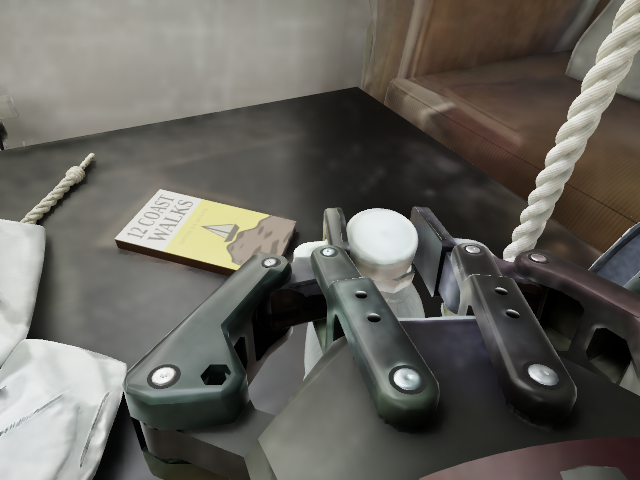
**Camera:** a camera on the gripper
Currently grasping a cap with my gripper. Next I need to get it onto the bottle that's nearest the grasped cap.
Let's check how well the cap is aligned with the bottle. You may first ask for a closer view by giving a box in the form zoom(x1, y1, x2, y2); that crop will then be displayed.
zoom(300, 200, 440, 340)
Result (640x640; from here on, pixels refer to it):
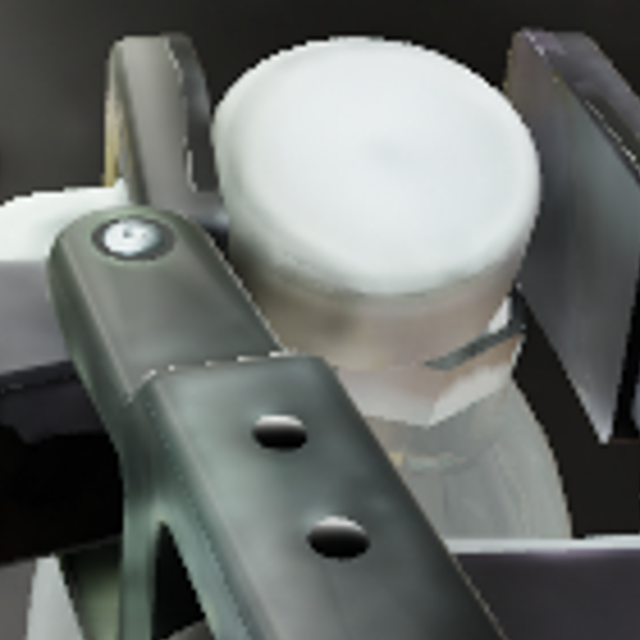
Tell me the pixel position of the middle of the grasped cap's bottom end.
x=356, y=235
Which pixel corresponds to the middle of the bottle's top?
x=404, y=270
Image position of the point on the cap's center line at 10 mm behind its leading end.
x=370, y=167
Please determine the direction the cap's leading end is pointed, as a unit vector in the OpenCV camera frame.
[-0.01, 0.62, 0.79]
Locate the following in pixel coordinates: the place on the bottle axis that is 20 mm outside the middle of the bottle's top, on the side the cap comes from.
x=453, y=113
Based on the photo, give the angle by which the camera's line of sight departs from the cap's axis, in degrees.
37 degrees
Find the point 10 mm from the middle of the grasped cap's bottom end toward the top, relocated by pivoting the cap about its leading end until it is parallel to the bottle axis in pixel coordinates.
x=377, y=157
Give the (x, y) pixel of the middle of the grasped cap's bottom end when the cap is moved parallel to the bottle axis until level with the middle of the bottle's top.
x=346, y=269
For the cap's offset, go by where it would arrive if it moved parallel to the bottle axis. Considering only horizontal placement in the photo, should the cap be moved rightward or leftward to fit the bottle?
It should be moved rightward.
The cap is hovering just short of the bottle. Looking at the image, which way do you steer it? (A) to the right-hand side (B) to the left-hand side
A
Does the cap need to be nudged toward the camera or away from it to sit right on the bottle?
Away from it
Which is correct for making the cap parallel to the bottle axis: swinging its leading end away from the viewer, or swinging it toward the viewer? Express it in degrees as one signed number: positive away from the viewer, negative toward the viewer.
-9
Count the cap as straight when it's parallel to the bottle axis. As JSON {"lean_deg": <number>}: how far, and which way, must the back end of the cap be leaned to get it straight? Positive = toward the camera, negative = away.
{"lean_deg": -9}
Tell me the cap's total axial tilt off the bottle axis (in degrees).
9 degrees
